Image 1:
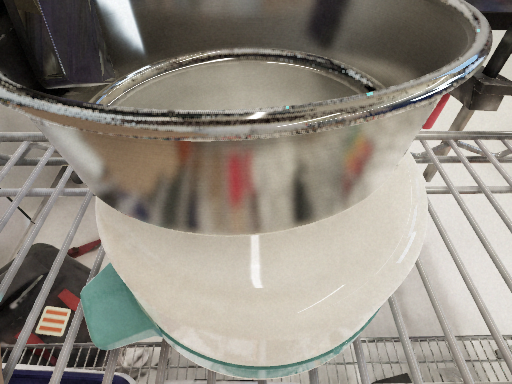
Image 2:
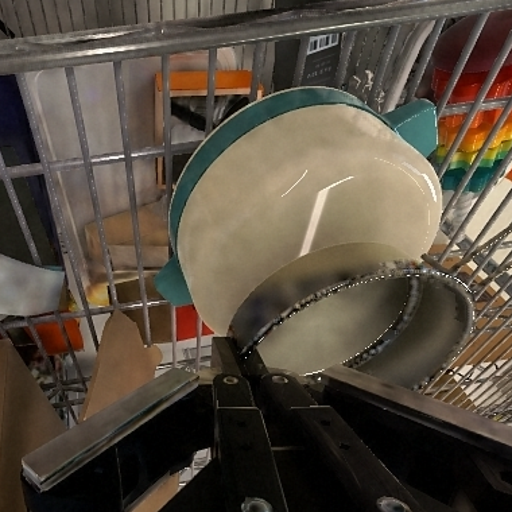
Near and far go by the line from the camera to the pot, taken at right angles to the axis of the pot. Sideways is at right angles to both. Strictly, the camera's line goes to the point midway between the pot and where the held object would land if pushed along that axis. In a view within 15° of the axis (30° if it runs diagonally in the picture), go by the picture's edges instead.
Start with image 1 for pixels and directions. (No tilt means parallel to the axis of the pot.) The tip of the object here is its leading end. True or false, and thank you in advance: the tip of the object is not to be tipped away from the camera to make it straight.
False
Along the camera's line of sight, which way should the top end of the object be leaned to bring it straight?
Toward the camera
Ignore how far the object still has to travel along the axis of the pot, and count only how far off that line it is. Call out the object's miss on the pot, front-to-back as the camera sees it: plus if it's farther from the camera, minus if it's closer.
-7 mm
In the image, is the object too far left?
Yes
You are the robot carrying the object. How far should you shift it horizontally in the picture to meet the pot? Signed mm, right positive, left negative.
+7 mm
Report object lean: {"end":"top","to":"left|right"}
{"end":"top","to":"left"}
